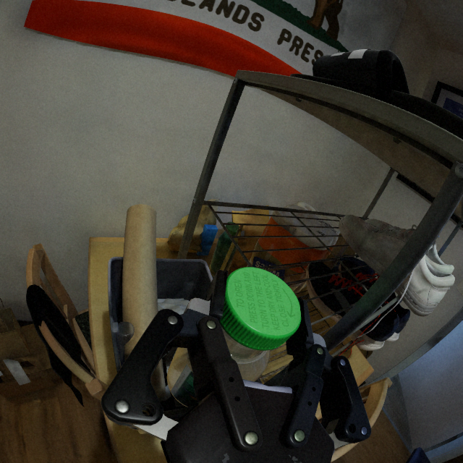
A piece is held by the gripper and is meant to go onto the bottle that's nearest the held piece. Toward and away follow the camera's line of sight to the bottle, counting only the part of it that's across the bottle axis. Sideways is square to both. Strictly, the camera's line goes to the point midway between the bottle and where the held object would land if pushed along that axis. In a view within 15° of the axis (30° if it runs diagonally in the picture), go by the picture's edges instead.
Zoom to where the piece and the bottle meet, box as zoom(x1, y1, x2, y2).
zoom(180, 270, 300, 390)
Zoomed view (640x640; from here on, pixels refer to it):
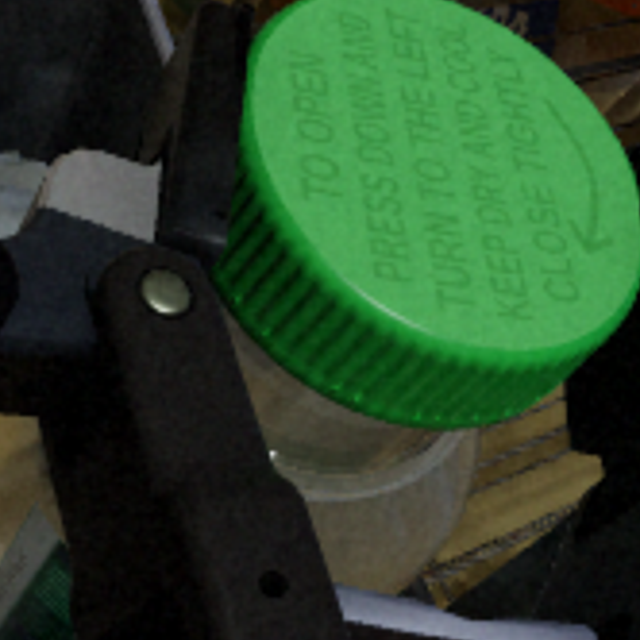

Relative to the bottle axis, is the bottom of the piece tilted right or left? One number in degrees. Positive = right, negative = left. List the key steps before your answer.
Bottom at [395, 227]
10 mm back along its center line: [432, 185]
If it were straight, that would be at [428, 182]
The difference has a component of 5.2 px right
At about 7.91 px/mm, that's 5.2 / 7.91 = 0.7 mm
Its rear end leans asin(0.7 / 10) = 4° that way, so its bottom points left
=> -4

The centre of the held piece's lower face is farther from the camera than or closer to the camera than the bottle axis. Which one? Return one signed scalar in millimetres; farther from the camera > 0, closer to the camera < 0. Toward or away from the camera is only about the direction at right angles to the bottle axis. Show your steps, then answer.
Bottom at [395, 227], bottle at [359, 268]
Gap along the axis ≈ 13.3 mm
Pushed straight on, it lands at [356, 281]
Its miss has a component of 12.0 px closer to the camera
Scale that way ≈ 5.39 px/mm
Offset = 12.0 / 5.39 = 2.2 mm
=> -2.2

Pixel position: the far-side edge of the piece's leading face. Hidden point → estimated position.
[477, 111]

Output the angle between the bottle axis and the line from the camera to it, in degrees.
42

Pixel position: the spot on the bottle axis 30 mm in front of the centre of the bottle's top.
[453, 136]

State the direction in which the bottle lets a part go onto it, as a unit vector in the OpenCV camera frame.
[-0.34, 0.79, 0.51]

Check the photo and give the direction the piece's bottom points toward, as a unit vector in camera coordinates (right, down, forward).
[-0.40, 0.75, 0.52]
